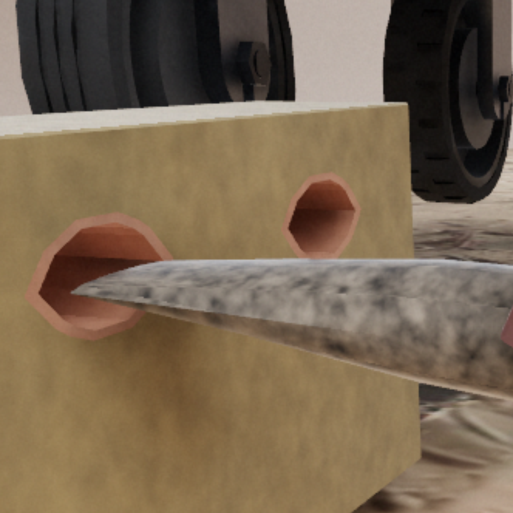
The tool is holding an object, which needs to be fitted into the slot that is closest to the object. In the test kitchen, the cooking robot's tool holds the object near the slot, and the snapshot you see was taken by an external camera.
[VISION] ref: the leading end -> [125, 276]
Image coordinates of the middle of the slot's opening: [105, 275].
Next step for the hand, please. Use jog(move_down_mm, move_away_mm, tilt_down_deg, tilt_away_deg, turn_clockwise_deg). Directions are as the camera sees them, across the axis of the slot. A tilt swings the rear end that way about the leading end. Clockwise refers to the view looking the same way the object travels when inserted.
jog(0.1, 0.2, -4, -4, 0)
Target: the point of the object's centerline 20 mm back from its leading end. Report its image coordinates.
[269, 297]
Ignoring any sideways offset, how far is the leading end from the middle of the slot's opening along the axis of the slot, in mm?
3.1 mm
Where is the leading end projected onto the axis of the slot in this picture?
[126, 277]
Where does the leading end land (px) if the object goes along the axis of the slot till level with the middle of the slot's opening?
[104, 275]
